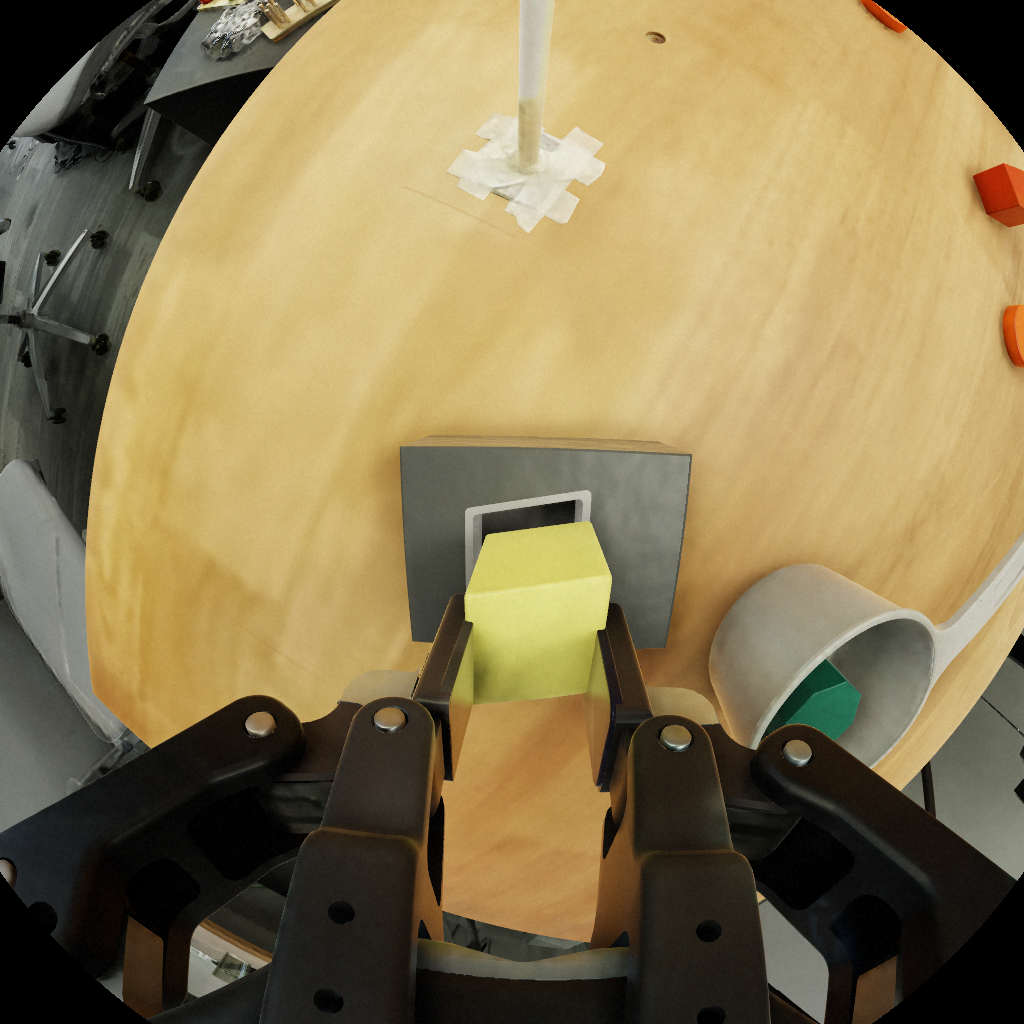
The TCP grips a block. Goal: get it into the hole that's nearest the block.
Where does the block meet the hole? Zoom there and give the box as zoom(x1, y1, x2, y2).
zoom(400, 470, 650, 720)
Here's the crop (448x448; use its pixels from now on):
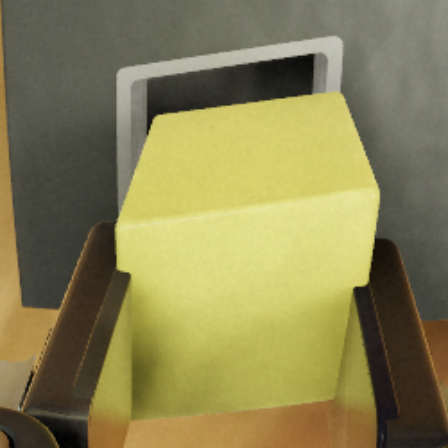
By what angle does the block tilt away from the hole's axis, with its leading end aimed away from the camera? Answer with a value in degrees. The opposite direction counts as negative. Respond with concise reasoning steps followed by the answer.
If it were straight, the block would be seen about 23° from end-on
It's seen about 26° from end-on
Its back end leans 26 - 23 = 3° further from the camera, so its leading end points nearer to the camera
Final answer: -3
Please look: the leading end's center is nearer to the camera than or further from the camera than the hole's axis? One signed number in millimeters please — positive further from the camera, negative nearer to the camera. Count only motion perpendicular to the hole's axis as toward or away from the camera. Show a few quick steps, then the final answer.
Leading end at [245, 188], hole at [225, 160]
Gap along the axis ≈ 3.9 mm
Pushed straight in, it lands at [245, 178]
Its miss has a component of 17.4 px further from the camera
Scale that way ≈ 5.98 px/mm
Offset = 17.4 / 5.98 = 2.9 mm
Final answer: 2.9
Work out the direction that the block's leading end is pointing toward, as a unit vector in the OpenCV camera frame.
[0.06, -0.30, 0.95]
